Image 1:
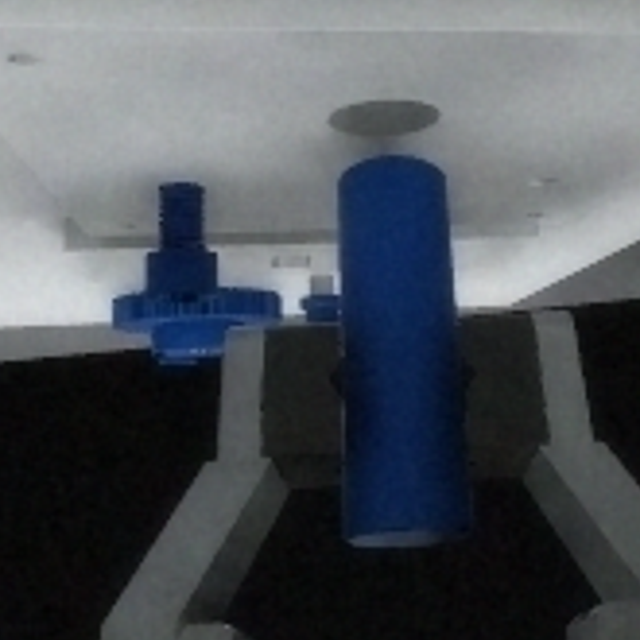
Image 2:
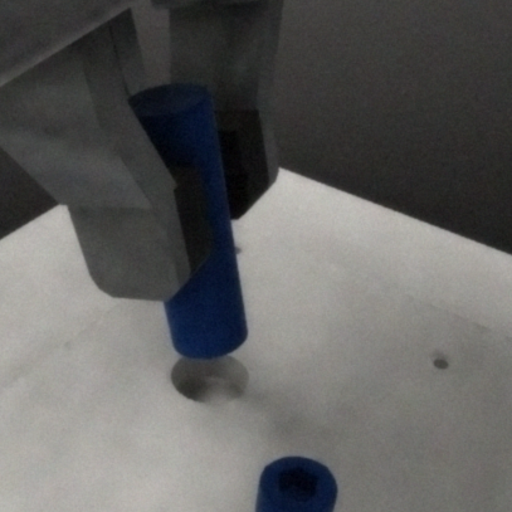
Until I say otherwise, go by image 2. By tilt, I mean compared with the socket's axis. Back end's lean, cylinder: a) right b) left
b
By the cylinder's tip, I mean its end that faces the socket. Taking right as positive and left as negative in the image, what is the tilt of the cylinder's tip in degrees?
12°
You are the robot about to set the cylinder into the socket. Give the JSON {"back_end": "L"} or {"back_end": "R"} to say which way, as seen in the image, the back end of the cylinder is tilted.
{"back_end": "L"}
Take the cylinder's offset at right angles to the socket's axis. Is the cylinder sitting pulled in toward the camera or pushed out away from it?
Pushed out away from the camera, 0.8 mm.
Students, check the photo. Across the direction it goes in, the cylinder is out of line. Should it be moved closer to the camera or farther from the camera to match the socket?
Closer
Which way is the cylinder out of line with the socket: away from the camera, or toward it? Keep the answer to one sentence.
It is out of line away from the camera.
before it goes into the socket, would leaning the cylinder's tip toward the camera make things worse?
yes
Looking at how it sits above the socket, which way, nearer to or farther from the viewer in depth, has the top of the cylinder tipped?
Away from the viewer
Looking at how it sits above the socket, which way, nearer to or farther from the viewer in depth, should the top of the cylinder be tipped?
Toward the viewer
